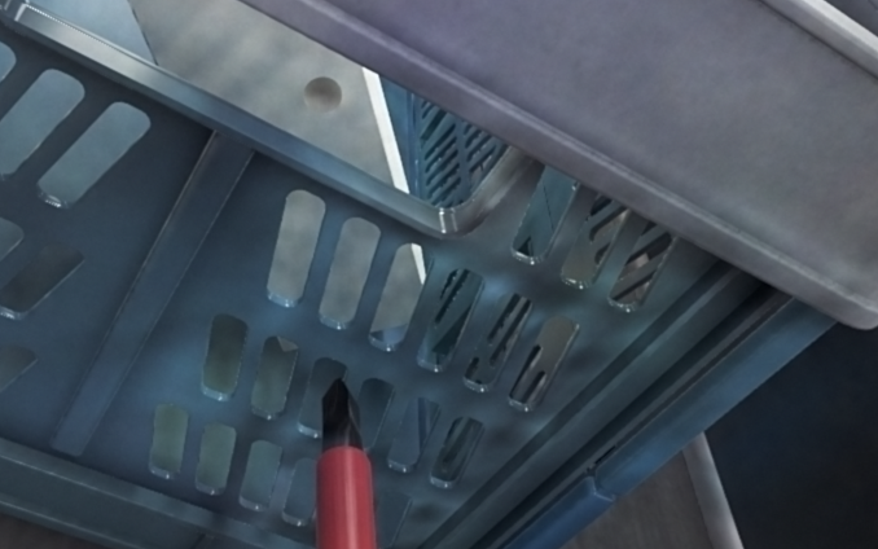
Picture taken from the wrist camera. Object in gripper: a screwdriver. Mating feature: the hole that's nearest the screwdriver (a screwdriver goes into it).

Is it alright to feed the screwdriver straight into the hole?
Not yet. Move the screwdriver 2 mm to the far side. Then guide it straight in.

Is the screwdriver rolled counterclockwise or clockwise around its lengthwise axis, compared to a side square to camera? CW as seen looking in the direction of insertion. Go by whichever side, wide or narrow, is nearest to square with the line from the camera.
Counterclockwise

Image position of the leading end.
(339,380)

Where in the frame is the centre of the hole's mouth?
(322,95)

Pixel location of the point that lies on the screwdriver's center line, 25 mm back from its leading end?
(345,521)

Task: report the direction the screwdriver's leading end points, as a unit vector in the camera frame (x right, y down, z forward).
[-0.06, -0.72, 0.69]

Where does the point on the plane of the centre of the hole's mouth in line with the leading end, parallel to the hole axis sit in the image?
(321,85)

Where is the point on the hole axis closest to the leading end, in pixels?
(340,390)
